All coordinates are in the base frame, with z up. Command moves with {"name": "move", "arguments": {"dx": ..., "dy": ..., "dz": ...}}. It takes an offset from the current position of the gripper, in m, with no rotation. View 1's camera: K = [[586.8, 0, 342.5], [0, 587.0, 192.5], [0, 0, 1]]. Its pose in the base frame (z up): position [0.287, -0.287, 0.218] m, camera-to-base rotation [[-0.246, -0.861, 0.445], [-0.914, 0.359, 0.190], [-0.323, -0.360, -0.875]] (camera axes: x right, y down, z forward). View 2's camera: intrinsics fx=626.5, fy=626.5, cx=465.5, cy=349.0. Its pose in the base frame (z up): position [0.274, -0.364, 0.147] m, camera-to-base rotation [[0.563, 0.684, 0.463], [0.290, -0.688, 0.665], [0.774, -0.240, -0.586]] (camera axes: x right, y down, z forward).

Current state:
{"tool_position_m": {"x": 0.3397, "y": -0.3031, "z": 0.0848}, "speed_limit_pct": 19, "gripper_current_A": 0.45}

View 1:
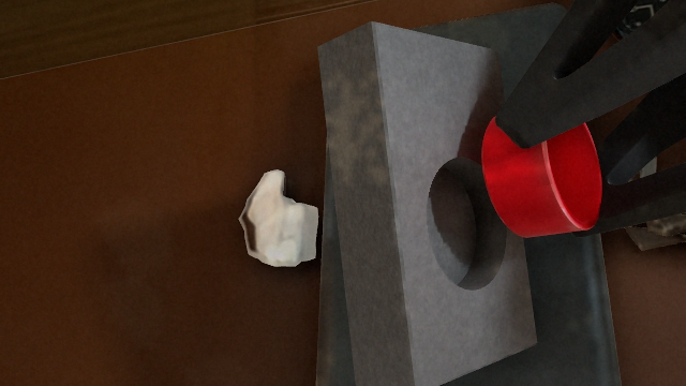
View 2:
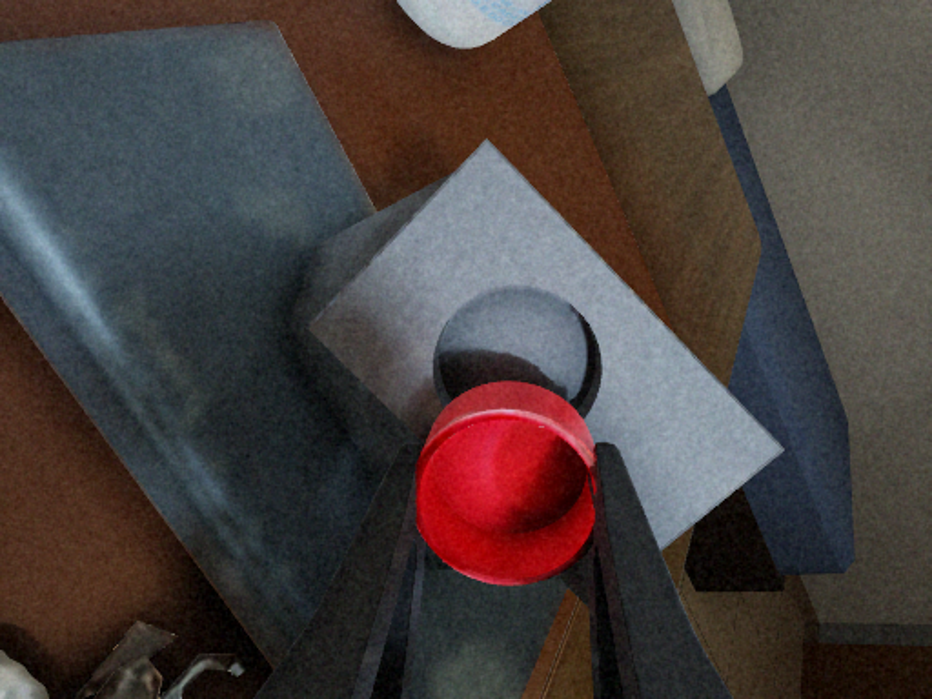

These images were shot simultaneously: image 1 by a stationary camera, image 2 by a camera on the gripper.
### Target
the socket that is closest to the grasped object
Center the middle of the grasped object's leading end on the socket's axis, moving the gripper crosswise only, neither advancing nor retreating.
{"name": "move", "arguments": {"dx": -0.0110, "dy": 0.0087, "dz": 0.0060}}
